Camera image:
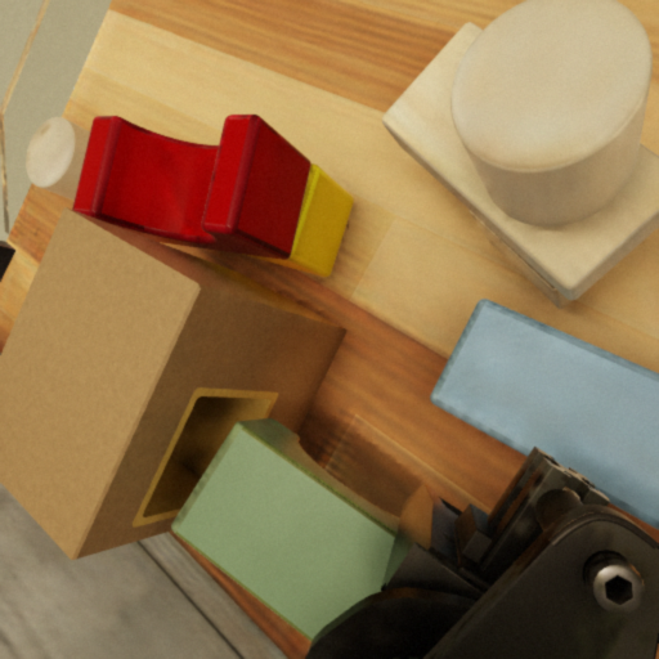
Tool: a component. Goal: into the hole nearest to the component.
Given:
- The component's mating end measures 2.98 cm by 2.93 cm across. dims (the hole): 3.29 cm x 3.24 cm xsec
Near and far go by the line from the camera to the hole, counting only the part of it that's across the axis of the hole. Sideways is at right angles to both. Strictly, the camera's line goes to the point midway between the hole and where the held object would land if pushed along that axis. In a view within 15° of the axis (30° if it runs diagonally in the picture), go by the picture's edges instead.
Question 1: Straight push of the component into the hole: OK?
Not yet. Swing the component's back end 14 deg toward the viewer, pivoting on its leading end. Roll it 7 deg anticlockwise, as seen from its back end. Then push it straight in.

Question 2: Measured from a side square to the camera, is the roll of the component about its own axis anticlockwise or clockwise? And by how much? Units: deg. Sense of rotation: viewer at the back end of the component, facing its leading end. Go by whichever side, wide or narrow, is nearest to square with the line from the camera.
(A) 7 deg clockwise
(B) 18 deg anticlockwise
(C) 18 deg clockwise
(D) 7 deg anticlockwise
B

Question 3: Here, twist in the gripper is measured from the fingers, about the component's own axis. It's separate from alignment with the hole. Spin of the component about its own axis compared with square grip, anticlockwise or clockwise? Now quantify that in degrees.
8 deg clockwise
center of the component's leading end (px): x=224, y=466
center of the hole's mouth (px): x=213, y=452
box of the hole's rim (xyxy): [140, 396, 272, 518]
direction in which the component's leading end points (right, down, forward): [-0.82, -0.52, 0.23]
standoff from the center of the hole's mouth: 5.0 mm
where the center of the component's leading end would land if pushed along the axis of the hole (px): x=211, y=456
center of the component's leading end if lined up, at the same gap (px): x=226, y=463
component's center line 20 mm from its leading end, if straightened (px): x=281, y=511
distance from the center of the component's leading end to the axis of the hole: 1.0 mm
